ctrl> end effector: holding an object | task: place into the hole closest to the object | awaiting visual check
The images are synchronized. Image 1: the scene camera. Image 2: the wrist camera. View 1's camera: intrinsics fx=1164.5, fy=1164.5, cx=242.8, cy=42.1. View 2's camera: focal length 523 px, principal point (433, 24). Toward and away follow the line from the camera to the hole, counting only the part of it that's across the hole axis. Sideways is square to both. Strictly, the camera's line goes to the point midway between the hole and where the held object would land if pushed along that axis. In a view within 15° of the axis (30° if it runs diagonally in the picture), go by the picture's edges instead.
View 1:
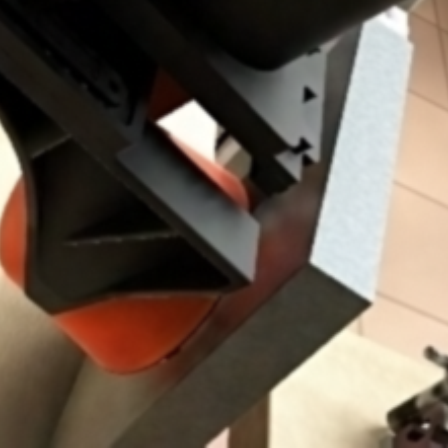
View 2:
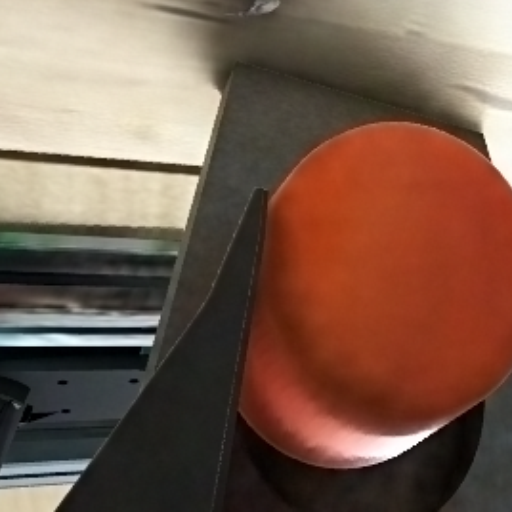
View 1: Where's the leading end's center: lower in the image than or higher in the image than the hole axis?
lower
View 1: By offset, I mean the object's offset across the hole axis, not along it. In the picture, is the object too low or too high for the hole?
It's too low in the picture.
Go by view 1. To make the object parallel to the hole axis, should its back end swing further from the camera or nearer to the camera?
further
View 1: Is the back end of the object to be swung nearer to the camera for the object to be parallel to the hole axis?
no
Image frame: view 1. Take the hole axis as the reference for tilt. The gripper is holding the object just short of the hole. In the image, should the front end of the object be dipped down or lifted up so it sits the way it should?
up
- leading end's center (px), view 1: (168, 269)
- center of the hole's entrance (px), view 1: (216, 255)
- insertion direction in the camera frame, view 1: [0.82, 0.55, 0.16]
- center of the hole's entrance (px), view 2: (367, 352)
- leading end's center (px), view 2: (354, 298)
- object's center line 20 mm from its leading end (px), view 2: (372, 274)
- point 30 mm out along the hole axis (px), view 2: (415, 295)
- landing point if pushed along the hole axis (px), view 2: (338, 319)
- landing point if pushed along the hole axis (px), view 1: (197, 287)
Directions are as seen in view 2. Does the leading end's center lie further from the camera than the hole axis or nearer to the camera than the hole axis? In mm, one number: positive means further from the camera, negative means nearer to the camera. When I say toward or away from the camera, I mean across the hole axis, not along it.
0.8
